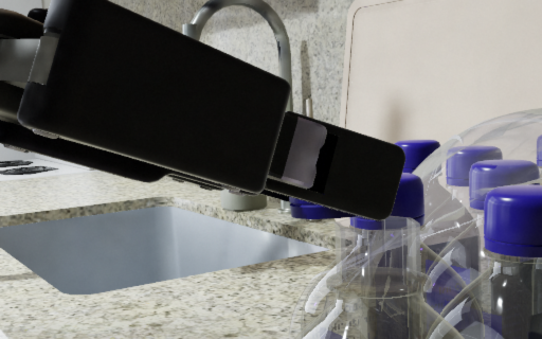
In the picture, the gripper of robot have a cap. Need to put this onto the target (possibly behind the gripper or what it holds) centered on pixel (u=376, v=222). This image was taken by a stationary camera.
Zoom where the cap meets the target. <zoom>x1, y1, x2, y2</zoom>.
<zoom>150, 39, 450, 339</zoom>
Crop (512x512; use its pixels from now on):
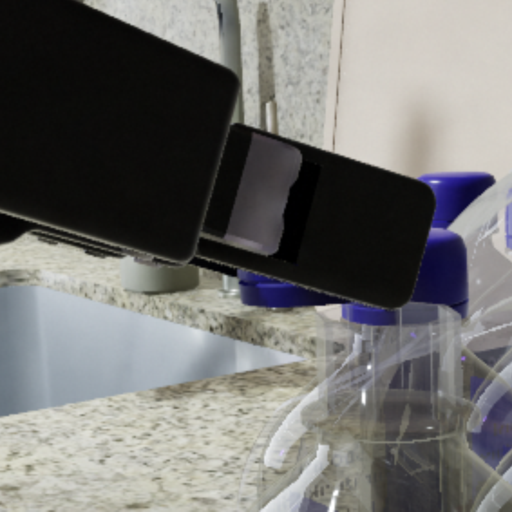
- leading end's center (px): (327, 294)
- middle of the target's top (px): (386, 313)
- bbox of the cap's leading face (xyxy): [240, 283, 414, 307]
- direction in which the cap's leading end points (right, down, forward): [0.09, 0.99, 0.05]
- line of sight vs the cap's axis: 84 deg
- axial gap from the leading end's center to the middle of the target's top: 3.5 mm
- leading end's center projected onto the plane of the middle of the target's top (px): (327, 314)

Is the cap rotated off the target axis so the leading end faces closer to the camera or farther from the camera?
closer

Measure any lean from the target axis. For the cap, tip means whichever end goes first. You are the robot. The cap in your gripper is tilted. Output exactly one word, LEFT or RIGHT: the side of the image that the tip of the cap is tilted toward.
RIGHT

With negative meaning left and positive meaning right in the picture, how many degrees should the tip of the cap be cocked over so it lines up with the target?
-3°
